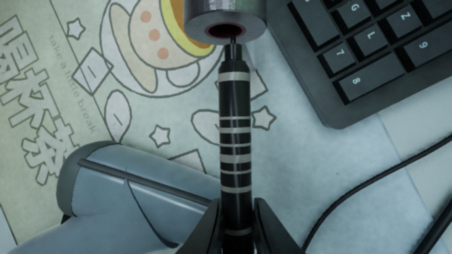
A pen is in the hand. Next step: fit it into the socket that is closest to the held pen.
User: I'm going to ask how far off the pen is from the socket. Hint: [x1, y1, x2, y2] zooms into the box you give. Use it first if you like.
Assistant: [140, 0, 320, 180]
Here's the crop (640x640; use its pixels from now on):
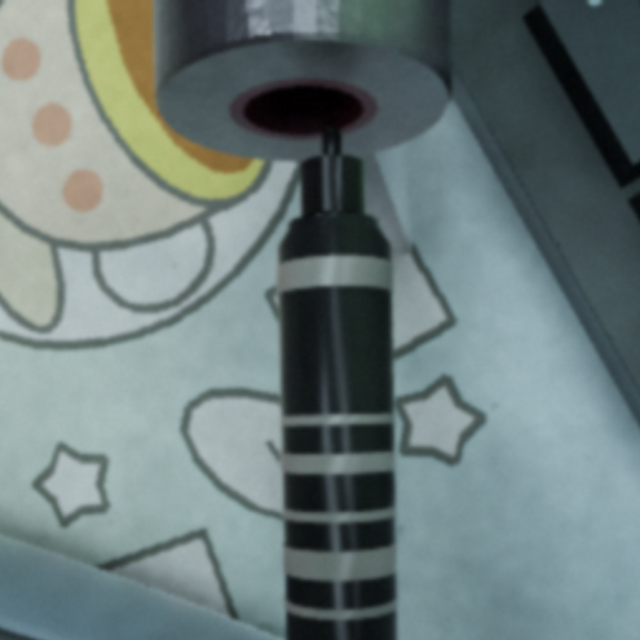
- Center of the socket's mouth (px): (303, 111)
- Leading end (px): (331, 125)
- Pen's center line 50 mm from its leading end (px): (341, 586)
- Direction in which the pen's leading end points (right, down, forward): [-0.02, -1.00, -0.04]
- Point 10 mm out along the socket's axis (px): (305, 202)
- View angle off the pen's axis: 70°
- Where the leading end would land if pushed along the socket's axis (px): (330, 99)

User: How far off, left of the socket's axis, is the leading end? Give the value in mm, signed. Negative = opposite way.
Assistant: -3

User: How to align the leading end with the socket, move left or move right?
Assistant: Left

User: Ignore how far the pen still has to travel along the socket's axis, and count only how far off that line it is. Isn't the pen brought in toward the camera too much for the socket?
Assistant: Yes
